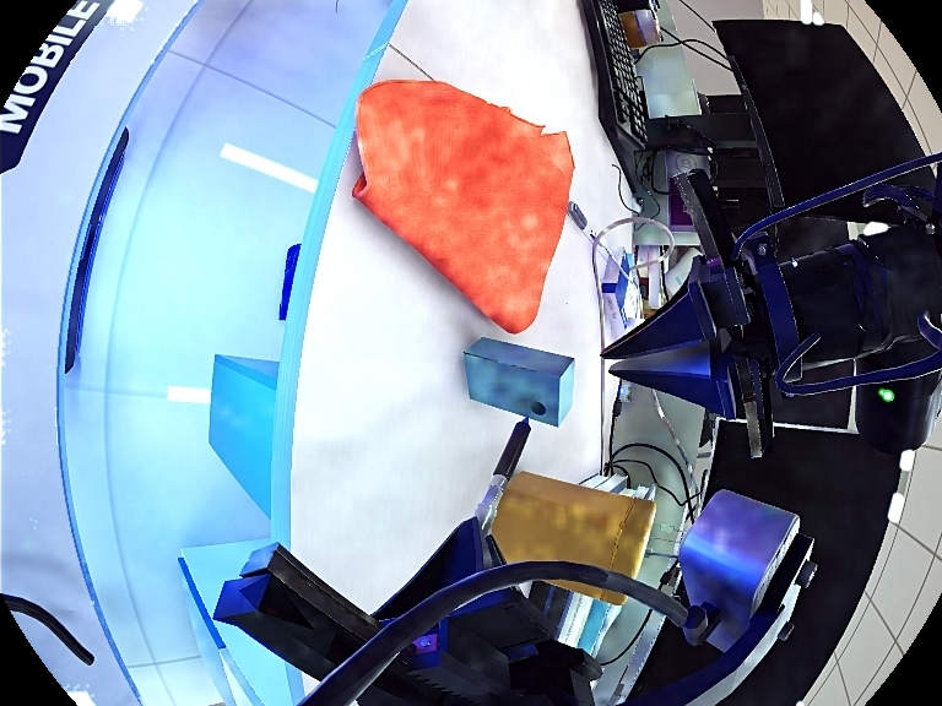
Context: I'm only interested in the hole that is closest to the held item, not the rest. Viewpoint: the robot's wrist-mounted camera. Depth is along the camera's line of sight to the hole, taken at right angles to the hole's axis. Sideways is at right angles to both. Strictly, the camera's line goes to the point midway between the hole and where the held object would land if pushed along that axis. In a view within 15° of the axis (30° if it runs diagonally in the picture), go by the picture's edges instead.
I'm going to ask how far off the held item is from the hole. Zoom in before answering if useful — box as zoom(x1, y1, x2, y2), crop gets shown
zoom(440, 360, 570, 490)
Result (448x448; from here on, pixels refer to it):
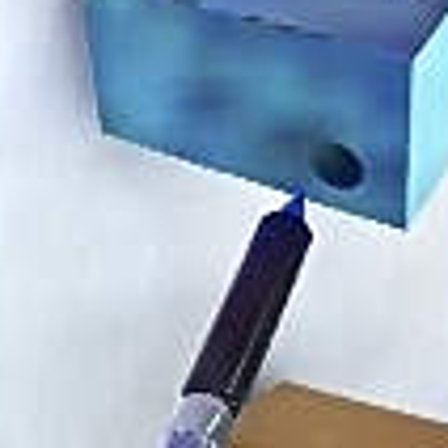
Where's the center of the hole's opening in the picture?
(336, 165)
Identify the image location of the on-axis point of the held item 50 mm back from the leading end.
(212, 399)
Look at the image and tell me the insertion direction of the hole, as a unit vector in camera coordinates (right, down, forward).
[0.57, -0.47, 0.68]
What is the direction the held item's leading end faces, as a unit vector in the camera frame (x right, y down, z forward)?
[0.38, -0.50, 0.78]
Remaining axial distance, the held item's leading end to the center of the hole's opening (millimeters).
6.1 mm
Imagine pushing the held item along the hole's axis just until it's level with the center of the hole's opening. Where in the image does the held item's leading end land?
(316, 173)
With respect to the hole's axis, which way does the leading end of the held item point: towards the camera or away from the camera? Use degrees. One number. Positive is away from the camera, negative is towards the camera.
6
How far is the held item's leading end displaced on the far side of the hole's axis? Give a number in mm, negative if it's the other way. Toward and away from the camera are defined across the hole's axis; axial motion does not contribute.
4.9
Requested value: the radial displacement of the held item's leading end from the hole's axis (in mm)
5.3 mm
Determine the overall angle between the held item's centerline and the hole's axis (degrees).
12°
